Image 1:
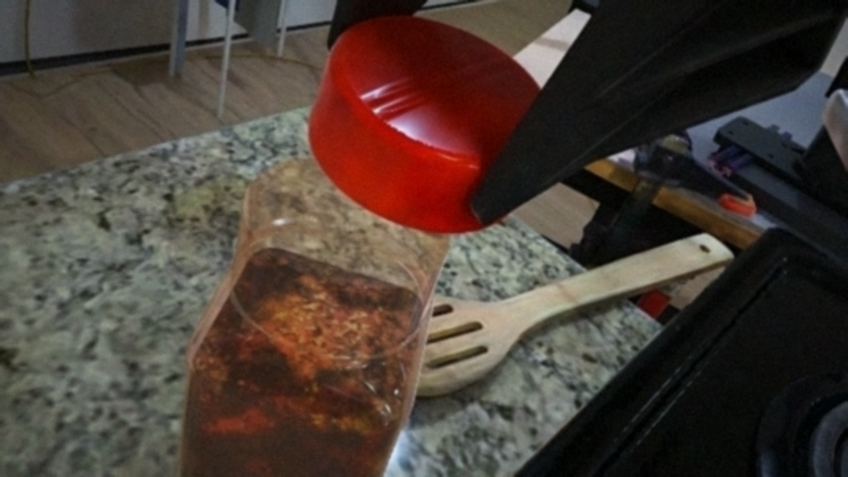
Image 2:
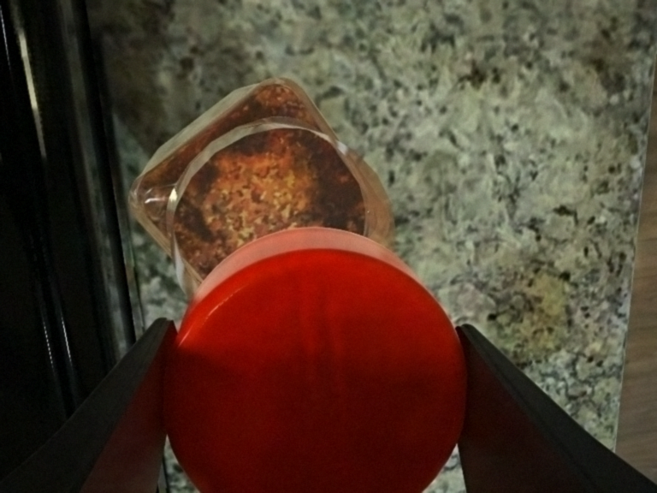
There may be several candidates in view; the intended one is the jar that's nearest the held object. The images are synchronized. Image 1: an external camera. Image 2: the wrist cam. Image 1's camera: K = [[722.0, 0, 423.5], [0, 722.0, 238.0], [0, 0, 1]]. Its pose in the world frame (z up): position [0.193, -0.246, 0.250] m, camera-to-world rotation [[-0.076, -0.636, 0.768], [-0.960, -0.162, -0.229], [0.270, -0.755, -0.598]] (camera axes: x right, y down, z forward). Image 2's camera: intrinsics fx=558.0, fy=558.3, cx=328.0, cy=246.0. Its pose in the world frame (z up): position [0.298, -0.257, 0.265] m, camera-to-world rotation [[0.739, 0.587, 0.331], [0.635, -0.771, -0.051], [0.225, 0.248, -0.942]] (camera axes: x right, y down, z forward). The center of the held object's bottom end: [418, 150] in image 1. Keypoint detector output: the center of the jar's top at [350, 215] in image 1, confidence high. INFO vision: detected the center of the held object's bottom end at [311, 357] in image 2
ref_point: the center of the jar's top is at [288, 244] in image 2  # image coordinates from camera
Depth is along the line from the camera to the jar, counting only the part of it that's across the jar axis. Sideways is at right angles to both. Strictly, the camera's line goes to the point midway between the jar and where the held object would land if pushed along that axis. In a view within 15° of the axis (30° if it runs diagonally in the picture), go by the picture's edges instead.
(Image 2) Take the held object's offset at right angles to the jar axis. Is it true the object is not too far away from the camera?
No
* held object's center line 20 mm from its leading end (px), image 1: [444, 88]
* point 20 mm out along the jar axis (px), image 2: [305, 270]
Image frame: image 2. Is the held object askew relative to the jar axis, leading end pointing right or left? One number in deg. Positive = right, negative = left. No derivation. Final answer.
5
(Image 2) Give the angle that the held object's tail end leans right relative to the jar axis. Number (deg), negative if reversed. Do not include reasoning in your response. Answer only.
-5
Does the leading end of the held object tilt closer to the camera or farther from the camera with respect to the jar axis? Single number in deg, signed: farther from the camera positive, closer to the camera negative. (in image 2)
7
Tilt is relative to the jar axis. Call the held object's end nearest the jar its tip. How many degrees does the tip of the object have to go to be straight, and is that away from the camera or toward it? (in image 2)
7°, toward the camera
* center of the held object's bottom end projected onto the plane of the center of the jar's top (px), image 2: [302, 336]
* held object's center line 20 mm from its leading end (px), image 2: [319, 399]
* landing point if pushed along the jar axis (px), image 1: [407, 186]
